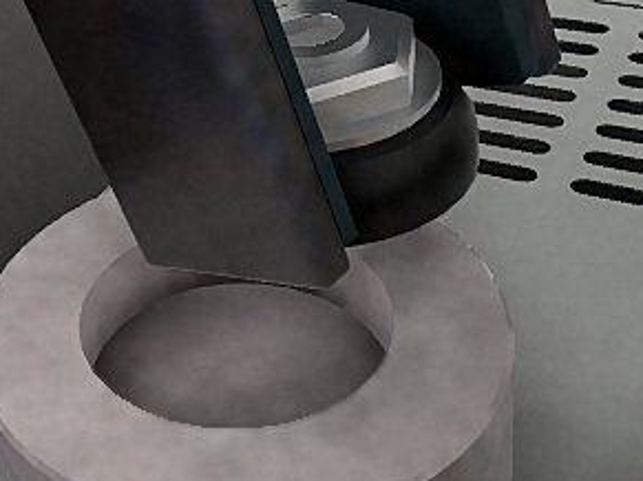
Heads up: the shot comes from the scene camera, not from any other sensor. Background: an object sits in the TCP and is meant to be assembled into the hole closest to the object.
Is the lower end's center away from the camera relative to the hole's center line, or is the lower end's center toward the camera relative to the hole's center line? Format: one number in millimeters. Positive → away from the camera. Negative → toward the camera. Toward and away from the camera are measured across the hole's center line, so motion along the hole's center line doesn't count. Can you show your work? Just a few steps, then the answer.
Lower end at (324, 159), hole at (232, 314)
Gap along the axis ≈ 14.3 mm
Pushed straight in, it lands at (330, 271)
Its miss has a component of 39.9 px away from the camera
Scale that way ≈ 6.26 px/mm
Offset = 39.9 / 6.26 = 6.4 mm
=> 6.4
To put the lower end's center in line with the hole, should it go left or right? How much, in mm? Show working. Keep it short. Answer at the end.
Lower end at (324, 159), hole at (232, 314)
Gap along the axis ≈ 14.3 mm
Pushed straight in, it lands at (330, 271)
Its miss has a component of 100.4 px right
Scale that way ≈ 9.76 px/mm
Offset = 100.4 / 9.76 = 10.3 mm
=> left, 10.3 mm
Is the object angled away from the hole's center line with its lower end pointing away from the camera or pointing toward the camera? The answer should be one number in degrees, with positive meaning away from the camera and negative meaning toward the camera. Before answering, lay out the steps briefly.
If it were straight, the object would be seen about 56° from end-on
It's seen about 57° from end-on
Its back end leans 57 - 56 = 1° away from the camera, so its lower end points toward the camera
=> -1
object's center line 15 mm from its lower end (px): (307, 29)
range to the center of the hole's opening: 14.6 cm
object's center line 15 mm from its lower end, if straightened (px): (317, 30)
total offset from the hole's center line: 12.1 mm
